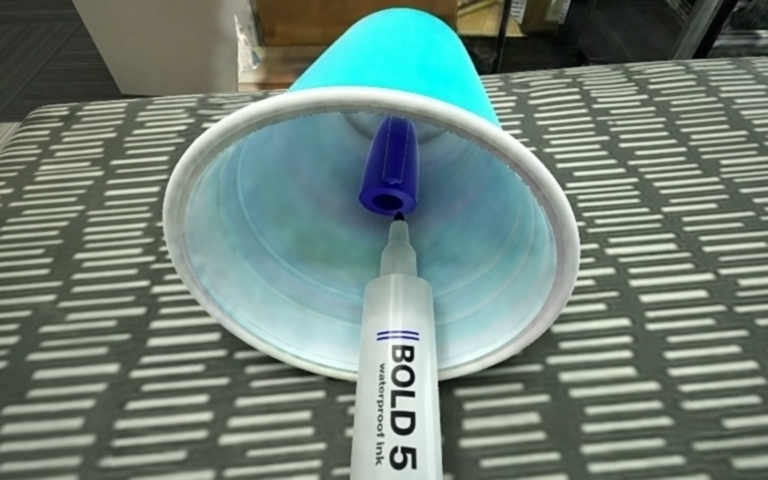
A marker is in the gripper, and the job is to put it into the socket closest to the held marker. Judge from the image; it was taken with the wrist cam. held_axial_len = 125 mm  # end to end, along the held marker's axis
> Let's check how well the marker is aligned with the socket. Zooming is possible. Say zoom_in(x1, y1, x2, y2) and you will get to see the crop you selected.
zoom_in(350, 170, 470, 290)
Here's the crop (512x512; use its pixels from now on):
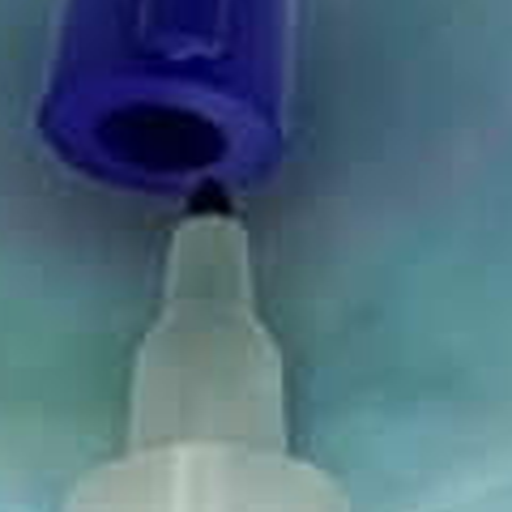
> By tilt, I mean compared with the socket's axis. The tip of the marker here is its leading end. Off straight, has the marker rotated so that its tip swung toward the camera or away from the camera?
Away from the camera
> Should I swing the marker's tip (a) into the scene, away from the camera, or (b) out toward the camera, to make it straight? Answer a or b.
b
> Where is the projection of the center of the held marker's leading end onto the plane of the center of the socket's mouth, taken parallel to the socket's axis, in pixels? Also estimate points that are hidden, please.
(216, 115)
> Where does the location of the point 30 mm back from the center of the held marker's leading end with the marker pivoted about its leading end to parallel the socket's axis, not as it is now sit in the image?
(179, 468)
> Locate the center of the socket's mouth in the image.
(160, 137)
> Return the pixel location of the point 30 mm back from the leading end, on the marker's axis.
(208, 427)
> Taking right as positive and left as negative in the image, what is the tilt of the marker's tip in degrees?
-3°
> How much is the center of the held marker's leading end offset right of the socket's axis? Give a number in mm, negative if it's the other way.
4.7
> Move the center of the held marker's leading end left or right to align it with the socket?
left
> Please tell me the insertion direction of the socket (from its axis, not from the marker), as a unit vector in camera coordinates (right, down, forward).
[0.10, -0.79, 0.61]
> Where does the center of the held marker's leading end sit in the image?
(209, 177)
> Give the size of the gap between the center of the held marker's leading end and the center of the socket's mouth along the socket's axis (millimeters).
7.4 mm
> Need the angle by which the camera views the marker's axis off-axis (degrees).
39°
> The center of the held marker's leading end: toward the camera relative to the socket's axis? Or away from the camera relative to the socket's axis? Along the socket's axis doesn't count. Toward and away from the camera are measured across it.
toward
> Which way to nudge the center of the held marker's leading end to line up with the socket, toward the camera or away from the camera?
away
